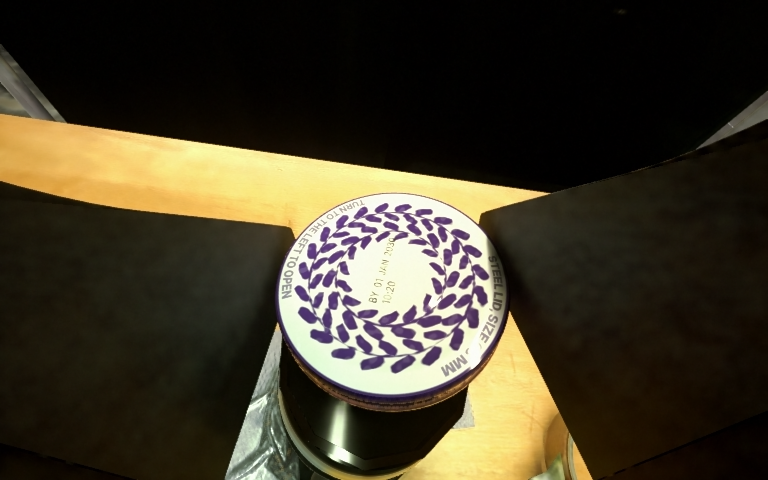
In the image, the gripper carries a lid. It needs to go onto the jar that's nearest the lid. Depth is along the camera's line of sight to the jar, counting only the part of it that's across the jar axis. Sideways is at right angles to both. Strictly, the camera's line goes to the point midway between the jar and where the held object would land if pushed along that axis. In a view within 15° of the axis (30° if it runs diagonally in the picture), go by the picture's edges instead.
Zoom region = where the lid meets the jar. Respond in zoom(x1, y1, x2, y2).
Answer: zoom(180, 90, 570, 480)
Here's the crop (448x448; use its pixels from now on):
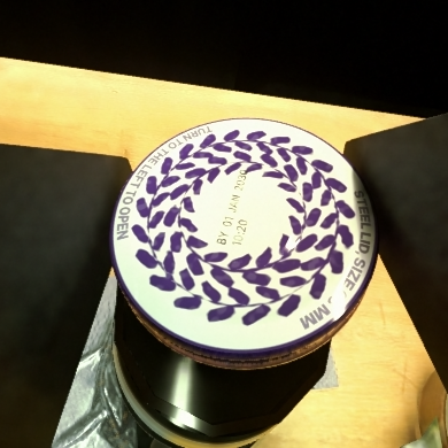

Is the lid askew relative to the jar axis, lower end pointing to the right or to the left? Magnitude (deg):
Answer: right, 12°

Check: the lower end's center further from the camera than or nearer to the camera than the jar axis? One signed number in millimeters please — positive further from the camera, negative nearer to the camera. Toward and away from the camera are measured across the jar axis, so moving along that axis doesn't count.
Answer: 14.5

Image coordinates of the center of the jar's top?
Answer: (229, 294)

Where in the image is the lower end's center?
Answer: (242, 225)

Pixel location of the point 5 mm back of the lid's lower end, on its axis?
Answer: (241, 216)

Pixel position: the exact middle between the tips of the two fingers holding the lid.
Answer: (232, 162)

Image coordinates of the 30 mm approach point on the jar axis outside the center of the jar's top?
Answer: (248, 255)

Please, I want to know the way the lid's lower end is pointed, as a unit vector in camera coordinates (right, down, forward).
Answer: [0.06, 0.61, 0.79]

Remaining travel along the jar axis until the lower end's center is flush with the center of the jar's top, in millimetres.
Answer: 12.4 mm

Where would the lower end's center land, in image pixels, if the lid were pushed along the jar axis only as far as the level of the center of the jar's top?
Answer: (235, 243)
